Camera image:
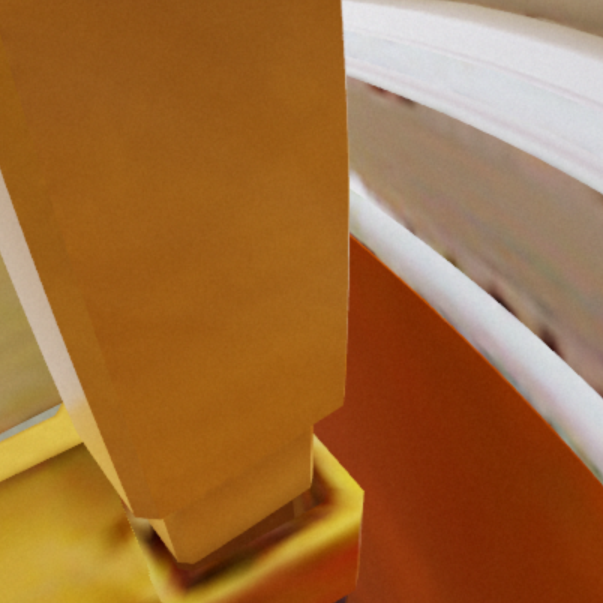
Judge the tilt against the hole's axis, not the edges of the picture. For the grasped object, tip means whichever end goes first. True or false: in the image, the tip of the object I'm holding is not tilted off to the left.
False

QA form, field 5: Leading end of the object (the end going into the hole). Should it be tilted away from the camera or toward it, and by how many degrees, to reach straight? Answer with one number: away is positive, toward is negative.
-2°

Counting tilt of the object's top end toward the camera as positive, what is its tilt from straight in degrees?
2°

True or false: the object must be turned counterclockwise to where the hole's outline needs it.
False

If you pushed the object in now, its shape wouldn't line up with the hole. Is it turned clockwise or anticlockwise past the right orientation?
It's turned anticlockwise past it.

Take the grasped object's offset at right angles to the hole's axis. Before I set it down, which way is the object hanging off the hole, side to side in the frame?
Left

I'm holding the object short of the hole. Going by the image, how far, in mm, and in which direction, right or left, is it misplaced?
1.2 mm, left

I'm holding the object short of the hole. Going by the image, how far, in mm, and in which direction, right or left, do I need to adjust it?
1.2 mm, right

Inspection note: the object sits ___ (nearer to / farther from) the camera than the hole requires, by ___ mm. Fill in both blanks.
Farther from, 1.2 mm

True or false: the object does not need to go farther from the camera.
True

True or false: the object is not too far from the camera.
False
